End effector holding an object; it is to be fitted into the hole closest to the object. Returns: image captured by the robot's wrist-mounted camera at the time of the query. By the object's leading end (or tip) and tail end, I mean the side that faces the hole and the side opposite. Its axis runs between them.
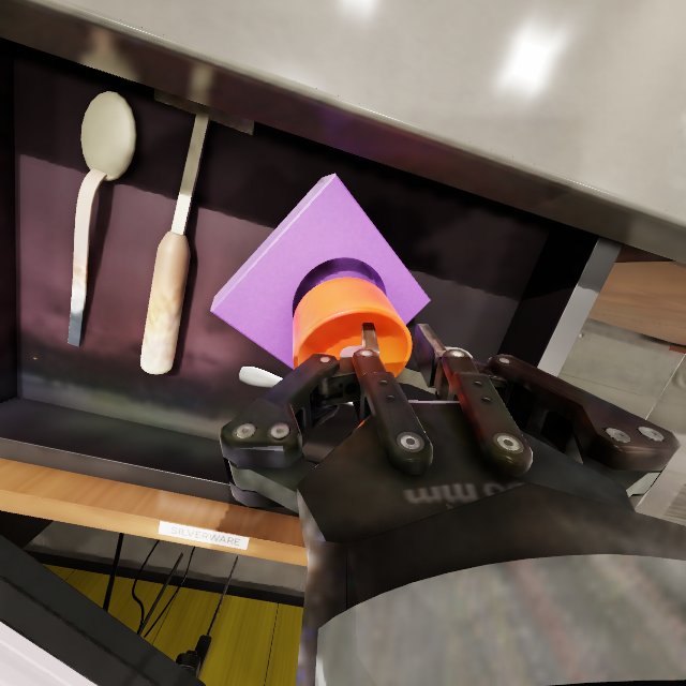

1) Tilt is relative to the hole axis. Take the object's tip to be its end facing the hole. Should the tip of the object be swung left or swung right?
It should be swung left.

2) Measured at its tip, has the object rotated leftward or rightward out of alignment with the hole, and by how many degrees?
Rightward, 7°

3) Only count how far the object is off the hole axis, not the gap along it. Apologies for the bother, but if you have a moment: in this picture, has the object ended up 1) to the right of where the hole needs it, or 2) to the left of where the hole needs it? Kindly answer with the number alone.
2

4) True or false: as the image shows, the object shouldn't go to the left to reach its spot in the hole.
True

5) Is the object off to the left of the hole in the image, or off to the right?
It's off to the left.

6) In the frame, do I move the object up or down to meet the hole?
up

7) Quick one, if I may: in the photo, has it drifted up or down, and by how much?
Down, 4 mm

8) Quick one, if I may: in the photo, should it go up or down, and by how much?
Up, 4 mm

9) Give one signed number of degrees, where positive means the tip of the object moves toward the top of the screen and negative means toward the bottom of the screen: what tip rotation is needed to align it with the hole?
-14
